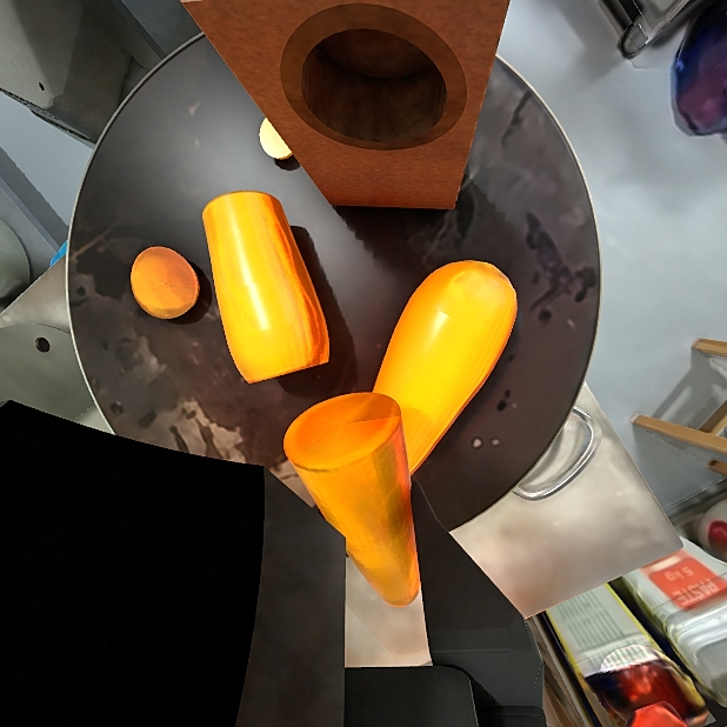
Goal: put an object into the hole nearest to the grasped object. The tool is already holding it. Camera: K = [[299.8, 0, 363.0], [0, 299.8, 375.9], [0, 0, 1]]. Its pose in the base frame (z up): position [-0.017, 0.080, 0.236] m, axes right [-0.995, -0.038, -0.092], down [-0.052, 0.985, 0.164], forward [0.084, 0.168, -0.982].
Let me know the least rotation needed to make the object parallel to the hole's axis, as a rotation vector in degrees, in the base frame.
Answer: [18, -1, -19]

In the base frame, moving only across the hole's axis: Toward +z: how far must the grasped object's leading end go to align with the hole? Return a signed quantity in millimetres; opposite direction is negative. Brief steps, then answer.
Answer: Move to the right ≈ 0.7 mm, along [-0.99, 0.06, -0.13]
Move away from the viewer ≈ 0.7 mm, along [0.13, -0.01, -0.99]
z: 0.7 × -0.13 + 0.7 × -0.99 = -0.8 mm
=> -0.8

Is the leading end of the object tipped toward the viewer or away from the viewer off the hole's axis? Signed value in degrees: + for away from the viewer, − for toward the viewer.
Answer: -16

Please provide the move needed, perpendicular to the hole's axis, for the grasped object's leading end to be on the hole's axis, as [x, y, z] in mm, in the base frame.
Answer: [-0.6, 0.0, -0.7]

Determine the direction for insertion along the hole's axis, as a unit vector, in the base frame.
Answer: [-0.06, -1.00, 0.00]

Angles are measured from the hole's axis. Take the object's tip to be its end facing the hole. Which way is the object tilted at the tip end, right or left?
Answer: Left

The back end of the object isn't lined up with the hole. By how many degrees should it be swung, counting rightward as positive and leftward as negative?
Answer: -20°

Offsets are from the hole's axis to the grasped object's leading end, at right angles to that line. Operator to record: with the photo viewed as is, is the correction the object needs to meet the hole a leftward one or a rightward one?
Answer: Rightward

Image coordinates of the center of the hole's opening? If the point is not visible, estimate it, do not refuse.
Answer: [373, 99]

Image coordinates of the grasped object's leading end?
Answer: [341, 423]

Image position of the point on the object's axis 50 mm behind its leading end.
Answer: [372, 512]

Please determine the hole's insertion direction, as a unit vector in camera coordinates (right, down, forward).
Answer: [0.10, -0.98, -0.17]

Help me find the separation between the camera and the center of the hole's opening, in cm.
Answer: 12.9 cm

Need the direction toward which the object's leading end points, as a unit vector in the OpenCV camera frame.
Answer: [-0.25, -0.87, -0.44]

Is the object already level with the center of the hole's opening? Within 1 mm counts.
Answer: no

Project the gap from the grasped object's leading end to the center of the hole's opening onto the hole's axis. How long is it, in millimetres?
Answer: 107.3 mm

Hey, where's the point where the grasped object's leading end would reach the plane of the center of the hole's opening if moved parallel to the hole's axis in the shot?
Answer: [371, 98]

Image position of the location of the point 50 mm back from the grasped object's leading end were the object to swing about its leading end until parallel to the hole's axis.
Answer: [330, 541]
